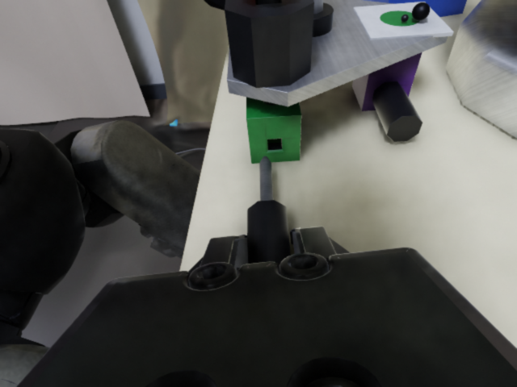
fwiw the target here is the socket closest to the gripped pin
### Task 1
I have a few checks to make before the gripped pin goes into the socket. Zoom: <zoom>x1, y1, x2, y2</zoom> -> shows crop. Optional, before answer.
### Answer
<zoom>200, 120, 310, 230</zoom>
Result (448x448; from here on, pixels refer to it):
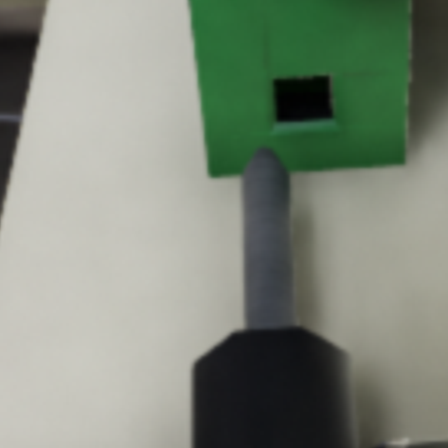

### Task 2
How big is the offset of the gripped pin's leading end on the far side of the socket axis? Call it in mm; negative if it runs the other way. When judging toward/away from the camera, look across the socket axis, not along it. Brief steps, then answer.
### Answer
Leading end at (264, 151), socket at (304, 103)
Gap along the axis ≈ 5.7 mm
Pushed straight in, it lands at (263, 116)
Its miss has a component of 10.7 px further from the camera
Scale that way ≈ 7.22 px/mm
Offset = 10.7 / 7.22 = 1.5 mm
Final answer: 1.5

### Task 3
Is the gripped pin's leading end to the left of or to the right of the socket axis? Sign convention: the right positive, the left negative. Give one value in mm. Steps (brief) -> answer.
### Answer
Leading end at (264, 151), socket at (304, 103)
Gap along the axis ≈ 5.7 mm
Pushed straight in, it lands at (263, 116)
Its miss has a component of 41.7 px to the left
Scale that way ≈ 9.42 px/mm
Offset = 41.7 / 9.42 = 4.4 mm
Final answer: -4.4

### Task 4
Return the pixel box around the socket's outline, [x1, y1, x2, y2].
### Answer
[273, 77, 334, 127]

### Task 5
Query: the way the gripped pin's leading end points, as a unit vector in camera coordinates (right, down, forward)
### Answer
[-0.01, -0.76, 0.65]

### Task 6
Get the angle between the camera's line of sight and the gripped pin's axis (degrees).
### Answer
43

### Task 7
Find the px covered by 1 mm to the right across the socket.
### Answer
9.5

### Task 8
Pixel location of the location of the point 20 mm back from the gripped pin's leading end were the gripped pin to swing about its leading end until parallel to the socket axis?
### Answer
(269, 295)

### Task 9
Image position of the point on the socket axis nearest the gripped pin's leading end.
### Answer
(306, 138)
